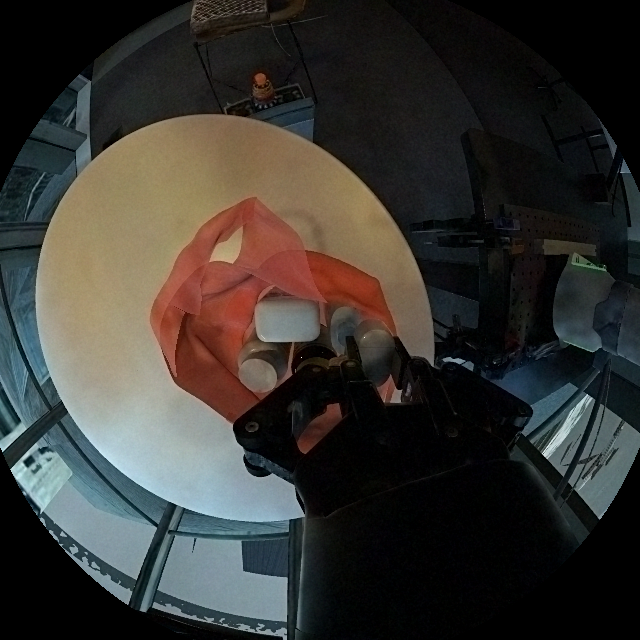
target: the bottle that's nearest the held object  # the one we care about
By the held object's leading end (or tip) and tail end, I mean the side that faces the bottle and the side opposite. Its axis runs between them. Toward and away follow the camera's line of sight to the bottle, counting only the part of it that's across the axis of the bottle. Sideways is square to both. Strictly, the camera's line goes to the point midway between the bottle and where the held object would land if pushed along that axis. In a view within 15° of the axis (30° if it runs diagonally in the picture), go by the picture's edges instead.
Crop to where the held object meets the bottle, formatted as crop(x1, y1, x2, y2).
crop(300, 300, 410, 410)
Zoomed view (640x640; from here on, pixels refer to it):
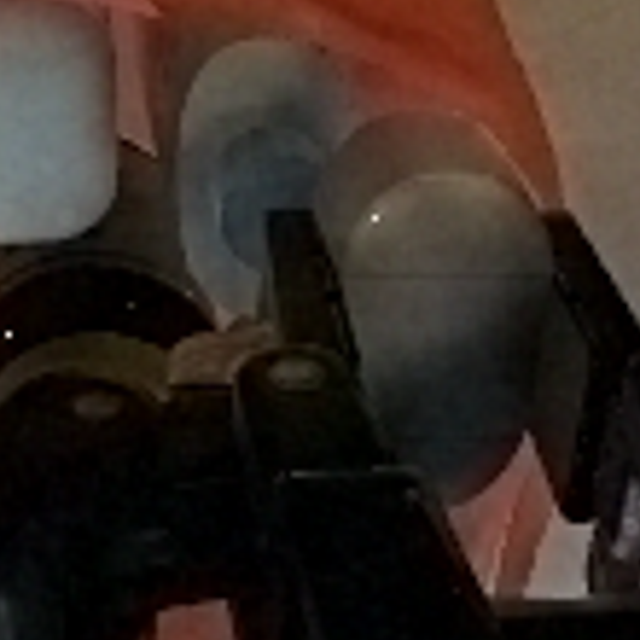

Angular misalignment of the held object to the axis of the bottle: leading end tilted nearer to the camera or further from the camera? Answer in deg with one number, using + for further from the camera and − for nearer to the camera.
-1

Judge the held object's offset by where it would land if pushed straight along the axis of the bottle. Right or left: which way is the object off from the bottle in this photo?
It's off to the right.

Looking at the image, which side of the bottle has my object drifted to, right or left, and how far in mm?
Right, 11.0 mm

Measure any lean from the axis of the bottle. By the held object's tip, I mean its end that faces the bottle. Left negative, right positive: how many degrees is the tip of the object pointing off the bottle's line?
5°

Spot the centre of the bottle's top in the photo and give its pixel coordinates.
(283,216)

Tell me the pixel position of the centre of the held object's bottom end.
(407,277)

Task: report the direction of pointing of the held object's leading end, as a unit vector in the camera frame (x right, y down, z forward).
[0.03, -0.34, 0.94]

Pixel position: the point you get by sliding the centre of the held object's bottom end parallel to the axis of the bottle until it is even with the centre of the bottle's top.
(366,208)

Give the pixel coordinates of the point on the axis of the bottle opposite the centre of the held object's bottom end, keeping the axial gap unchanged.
(314,287)
